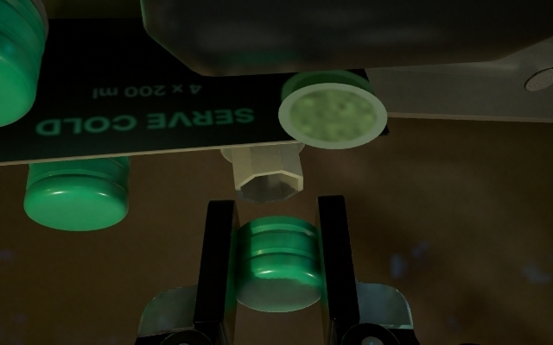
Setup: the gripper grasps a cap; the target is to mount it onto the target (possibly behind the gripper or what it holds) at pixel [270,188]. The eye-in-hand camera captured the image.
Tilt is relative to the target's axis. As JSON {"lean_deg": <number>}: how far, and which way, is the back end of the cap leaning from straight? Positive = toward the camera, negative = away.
{"lean_deg": 13}
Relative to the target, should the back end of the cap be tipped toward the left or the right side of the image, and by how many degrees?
Toward the right side, 6 degrees
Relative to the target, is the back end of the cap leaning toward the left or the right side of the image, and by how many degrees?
Toward the left side, 6 degrees
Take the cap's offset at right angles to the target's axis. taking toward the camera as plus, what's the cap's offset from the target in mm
-9 mm
